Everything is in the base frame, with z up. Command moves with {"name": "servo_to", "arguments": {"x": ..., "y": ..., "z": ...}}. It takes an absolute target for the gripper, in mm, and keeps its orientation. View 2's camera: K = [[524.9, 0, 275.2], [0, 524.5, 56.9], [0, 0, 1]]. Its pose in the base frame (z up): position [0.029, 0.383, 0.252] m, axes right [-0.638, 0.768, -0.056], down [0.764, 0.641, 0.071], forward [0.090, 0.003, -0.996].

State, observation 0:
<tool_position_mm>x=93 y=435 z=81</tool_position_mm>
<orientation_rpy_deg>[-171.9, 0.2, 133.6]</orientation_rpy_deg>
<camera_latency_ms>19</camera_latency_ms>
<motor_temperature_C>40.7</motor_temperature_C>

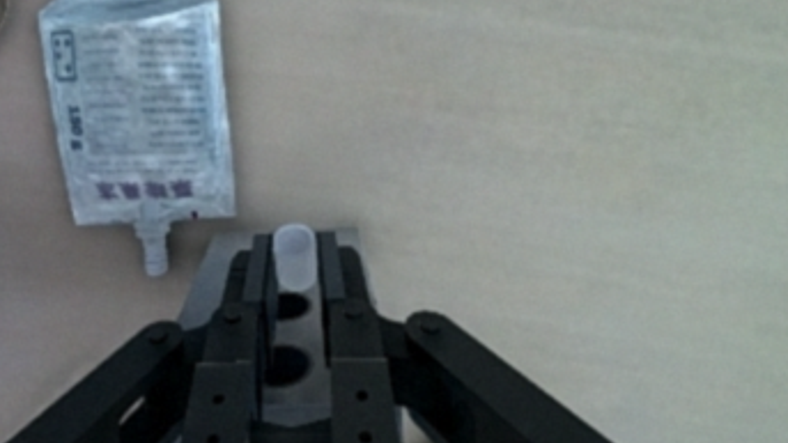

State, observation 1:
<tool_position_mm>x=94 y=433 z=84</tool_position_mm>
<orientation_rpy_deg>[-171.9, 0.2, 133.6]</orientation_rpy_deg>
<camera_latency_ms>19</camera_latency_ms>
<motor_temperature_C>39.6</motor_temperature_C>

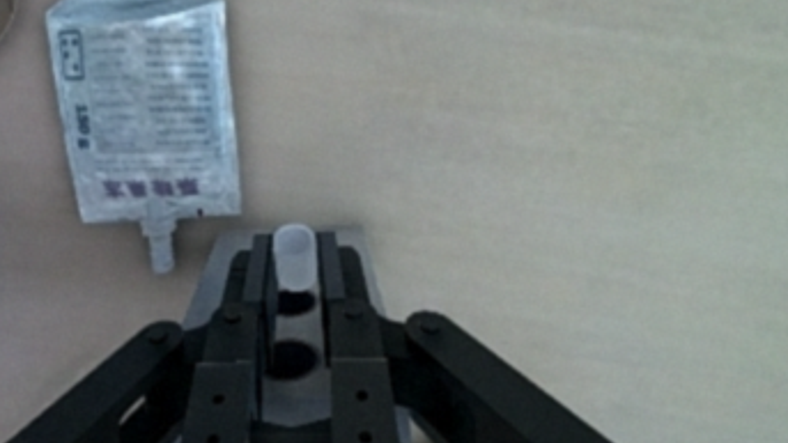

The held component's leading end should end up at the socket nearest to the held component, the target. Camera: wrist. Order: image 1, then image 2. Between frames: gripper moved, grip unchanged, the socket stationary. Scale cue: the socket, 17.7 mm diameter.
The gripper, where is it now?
x=94 y=433 z=84
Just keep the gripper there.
{"name": "servo_to", "arguments": {"x": 94, "y": 433, "z": 84}}
